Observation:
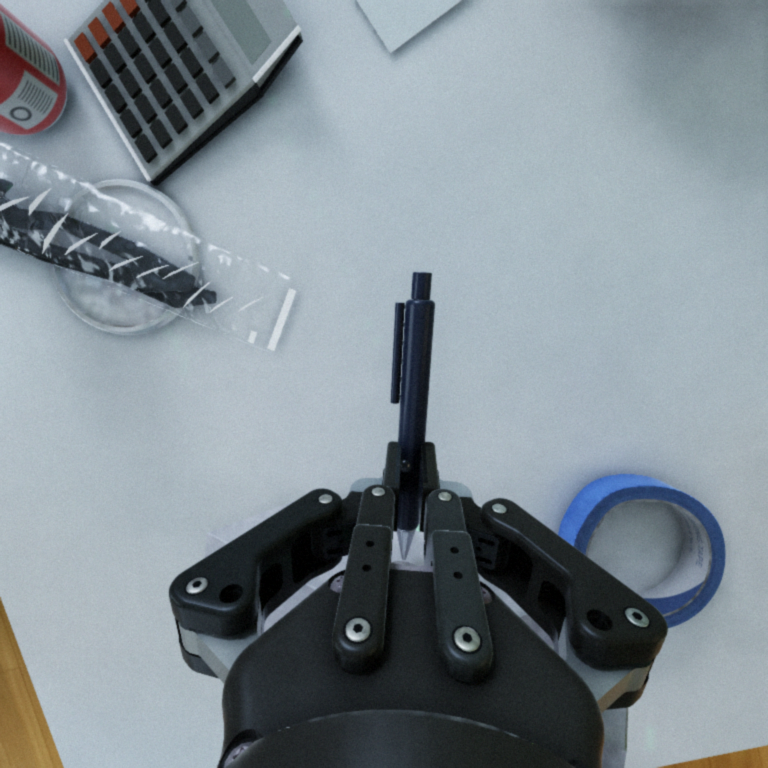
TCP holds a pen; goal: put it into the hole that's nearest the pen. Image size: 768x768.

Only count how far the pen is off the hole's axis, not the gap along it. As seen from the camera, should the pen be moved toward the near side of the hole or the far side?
near

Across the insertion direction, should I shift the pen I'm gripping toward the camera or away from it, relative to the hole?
I should shift it toward the camera.

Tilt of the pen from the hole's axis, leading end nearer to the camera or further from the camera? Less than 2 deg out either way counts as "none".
Further

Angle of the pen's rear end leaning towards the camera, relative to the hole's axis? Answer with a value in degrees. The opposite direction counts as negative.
10

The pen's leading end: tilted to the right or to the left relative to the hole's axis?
Right

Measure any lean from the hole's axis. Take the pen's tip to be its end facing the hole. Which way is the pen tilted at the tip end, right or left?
Right
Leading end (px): (403, 559)
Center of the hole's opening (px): (403, 570)
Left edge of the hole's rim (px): (385, 567)
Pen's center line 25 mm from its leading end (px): (406, 514)
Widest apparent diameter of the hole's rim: 37 px
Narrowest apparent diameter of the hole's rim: 19 px
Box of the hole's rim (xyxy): [385, 561, 422, 581]
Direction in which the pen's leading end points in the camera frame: [-0.04, 0.97, 0.25]
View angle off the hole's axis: 61 deg
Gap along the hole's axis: 4.3 mm
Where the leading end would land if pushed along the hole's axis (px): (403, 567)
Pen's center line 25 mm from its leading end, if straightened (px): (409, 510)
